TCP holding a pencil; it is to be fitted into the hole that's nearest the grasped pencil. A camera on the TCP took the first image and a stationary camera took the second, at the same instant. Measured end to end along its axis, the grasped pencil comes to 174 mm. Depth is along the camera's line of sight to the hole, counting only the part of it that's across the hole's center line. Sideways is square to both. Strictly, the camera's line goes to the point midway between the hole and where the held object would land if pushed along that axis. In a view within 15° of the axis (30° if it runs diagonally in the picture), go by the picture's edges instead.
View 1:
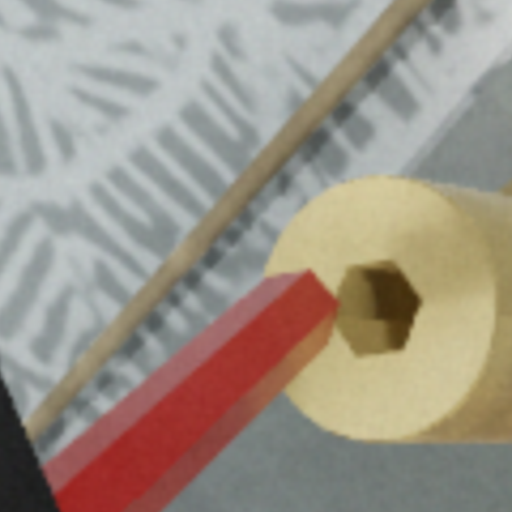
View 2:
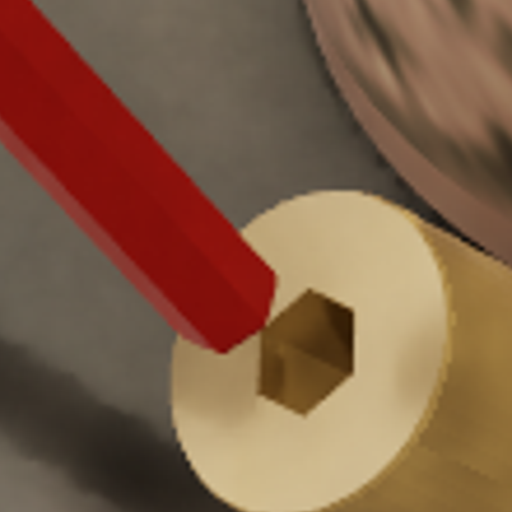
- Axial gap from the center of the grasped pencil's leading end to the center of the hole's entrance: 0.010 m
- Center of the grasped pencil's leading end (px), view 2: [236, 314]
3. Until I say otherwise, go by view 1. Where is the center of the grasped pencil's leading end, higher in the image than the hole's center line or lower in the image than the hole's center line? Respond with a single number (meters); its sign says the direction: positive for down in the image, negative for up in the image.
0.001
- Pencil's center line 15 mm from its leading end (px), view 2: [103, 168]
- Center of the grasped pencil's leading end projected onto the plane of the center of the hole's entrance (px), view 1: [356, 313]
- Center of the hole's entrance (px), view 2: [306, 352]
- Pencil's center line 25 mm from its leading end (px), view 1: [214, 386]
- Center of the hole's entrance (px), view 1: [375, 308]
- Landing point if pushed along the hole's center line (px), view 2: [326, 359]
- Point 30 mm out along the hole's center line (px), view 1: [194, 292]
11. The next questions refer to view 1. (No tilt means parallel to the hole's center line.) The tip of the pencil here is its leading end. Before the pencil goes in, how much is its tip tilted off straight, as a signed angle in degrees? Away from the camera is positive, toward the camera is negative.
+15°
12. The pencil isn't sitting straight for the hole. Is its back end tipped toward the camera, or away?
Toward
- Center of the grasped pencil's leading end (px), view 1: [299, 308]
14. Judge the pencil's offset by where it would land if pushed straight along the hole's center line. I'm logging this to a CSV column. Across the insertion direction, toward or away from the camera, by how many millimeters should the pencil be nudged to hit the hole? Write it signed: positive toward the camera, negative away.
2
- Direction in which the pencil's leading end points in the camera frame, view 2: [0.49, 0.53, 0.70]
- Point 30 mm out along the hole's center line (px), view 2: [22, 210]
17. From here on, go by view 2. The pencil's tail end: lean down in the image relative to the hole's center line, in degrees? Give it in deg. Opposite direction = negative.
-17
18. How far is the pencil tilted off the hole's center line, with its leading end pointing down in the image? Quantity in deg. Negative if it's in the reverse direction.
17
